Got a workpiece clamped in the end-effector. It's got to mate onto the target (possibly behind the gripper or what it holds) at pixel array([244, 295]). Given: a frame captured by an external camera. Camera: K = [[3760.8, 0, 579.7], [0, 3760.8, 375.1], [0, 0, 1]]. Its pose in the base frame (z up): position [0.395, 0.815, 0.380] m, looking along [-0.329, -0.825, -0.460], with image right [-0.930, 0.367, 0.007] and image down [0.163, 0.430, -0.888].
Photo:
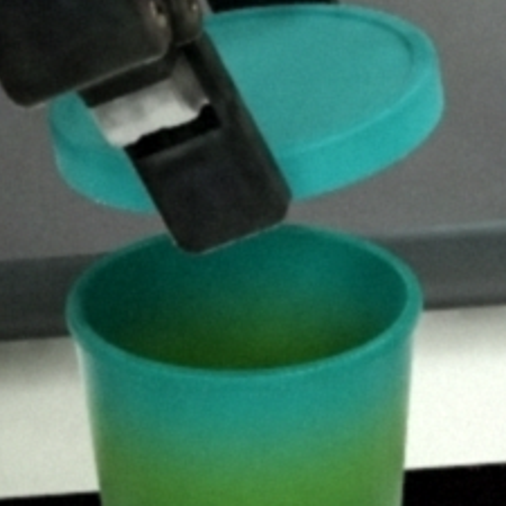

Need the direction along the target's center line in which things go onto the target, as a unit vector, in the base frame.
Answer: [0.00, 0.00, -1.00]
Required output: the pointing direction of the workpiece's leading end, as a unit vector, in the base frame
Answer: [-0.13, 0.04, -0.99]
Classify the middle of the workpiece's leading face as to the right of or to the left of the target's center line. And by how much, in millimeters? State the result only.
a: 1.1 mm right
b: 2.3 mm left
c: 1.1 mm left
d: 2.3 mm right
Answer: d
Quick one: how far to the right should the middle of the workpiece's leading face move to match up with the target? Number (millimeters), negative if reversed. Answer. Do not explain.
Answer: -2.3
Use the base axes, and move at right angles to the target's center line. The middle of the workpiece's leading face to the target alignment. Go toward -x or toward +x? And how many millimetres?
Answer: +x, 3.3 mm
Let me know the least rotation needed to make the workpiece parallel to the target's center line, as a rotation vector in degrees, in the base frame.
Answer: [-2, -7, 0]
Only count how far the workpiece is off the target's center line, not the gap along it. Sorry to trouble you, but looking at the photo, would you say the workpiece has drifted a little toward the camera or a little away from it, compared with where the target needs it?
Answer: away
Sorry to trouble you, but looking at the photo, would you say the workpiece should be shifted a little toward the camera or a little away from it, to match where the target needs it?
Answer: toward
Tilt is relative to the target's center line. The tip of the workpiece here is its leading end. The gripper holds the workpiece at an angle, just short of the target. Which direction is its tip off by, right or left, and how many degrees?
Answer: Right, 7.6 degrees
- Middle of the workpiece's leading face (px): (250, 128)
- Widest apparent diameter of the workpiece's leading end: 391 px
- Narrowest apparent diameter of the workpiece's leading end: 154 px
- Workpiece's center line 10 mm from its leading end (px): (241, 79)
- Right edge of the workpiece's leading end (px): (443, 99)
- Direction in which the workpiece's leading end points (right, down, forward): [0.12, 0.88, 0.46]
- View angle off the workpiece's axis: 66.8 degrees
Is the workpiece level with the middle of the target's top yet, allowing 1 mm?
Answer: No
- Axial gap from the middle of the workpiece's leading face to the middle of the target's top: 32.2 mm
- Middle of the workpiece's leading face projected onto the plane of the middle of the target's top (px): (256, 285)
